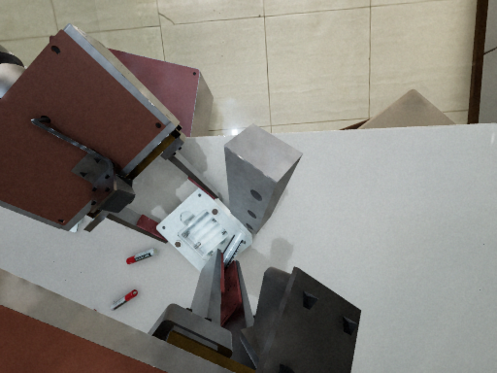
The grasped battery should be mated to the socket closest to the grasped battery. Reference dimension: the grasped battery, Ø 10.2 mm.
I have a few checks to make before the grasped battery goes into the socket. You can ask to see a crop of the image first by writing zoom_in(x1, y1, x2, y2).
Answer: zoom_in(190, 170, 290, 270)
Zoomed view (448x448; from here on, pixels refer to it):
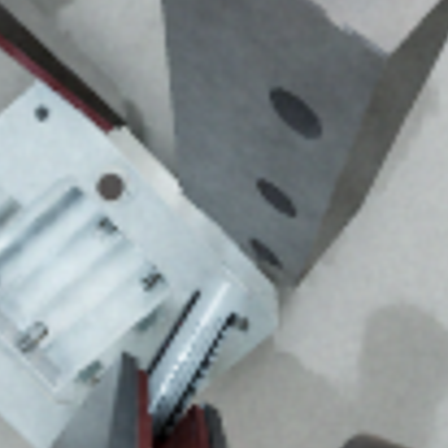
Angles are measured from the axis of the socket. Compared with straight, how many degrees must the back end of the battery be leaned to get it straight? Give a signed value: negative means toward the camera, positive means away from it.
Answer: -9°
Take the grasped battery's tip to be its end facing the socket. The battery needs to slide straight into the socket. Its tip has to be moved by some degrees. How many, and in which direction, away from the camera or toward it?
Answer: 9 degrees, away from the camera.
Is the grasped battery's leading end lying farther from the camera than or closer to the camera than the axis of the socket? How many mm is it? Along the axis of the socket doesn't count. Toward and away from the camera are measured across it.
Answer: Can't tell exactly from this view: somewhere between 6 mm closer and 6 mm farther. I'd look again from closer, or from another side.
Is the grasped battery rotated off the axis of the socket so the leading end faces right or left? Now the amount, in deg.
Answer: Left, 10°
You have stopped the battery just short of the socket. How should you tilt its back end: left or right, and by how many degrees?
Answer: Left, 10°
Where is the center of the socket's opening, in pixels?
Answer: [276, 198]
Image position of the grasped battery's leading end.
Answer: [231, 280]
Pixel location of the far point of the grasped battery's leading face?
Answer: [229, 280]
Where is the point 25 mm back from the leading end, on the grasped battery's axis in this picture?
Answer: [158, 401]
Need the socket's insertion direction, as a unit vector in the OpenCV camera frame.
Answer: [0.64, -0.64, 0.42]
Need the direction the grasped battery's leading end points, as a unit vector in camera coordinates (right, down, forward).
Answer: [0.52, -0.80, 0.31]
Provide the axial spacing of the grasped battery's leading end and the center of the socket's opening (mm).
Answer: 20 mm
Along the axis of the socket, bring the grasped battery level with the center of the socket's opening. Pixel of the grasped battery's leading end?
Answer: [295, 206]
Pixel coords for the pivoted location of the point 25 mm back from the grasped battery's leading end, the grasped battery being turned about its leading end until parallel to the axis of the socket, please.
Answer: [138, 386]
